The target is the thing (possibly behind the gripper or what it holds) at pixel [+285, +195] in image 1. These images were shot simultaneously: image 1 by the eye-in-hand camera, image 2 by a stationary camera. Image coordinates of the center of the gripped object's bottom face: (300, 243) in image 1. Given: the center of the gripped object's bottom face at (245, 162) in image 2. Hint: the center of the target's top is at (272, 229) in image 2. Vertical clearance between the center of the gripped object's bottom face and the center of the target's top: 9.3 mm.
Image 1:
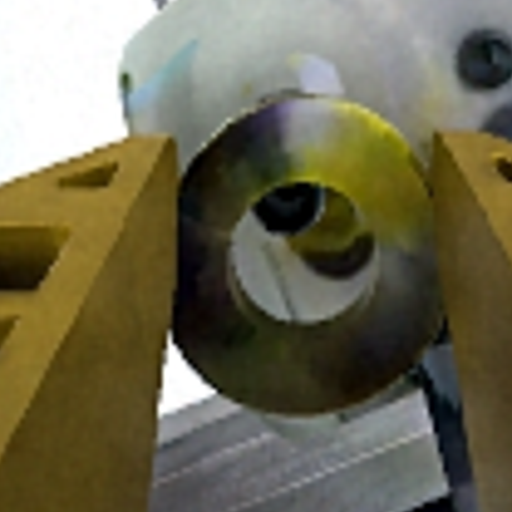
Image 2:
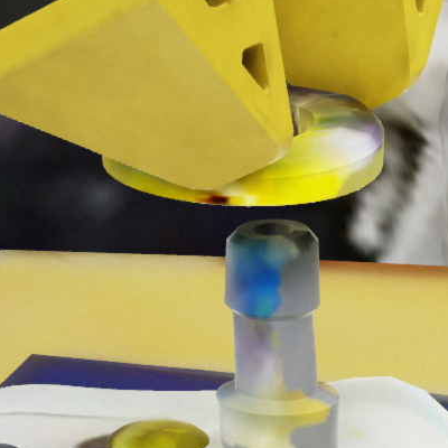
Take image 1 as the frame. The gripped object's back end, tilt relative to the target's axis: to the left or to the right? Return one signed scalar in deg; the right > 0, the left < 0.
0
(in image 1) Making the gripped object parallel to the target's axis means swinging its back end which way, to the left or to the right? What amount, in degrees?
0 degrees
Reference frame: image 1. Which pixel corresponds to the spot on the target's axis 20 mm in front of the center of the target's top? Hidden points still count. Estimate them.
(279, 258)
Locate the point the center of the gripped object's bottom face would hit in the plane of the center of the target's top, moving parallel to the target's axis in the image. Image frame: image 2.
(246, 231)
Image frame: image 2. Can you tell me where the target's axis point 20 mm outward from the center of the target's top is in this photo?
(271, 80)
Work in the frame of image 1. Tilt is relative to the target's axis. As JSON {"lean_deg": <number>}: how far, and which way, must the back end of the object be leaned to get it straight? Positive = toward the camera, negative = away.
{"lean_deg": -2}
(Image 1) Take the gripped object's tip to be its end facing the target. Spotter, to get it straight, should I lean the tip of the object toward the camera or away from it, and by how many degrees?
Toward the camera, 2°
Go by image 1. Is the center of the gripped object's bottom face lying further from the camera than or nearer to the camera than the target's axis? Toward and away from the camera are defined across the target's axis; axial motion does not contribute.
further
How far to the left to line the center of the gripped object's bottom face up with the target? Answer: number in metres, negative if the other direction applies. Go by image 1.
0.0024
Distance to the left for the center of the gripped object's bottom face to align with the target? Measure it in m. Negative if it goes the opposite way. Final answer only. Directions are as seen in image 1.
0.0024
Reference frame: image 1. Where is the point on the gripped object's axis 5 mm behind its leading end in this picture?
(300, 259)
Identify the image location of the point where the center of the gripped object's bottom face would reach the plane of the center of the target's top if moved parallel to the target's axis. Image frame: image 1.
(301, 215)
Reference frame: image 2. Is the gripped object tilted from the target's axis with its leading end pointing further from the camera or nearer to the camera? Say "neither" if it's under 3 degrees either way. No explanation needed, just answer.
neither
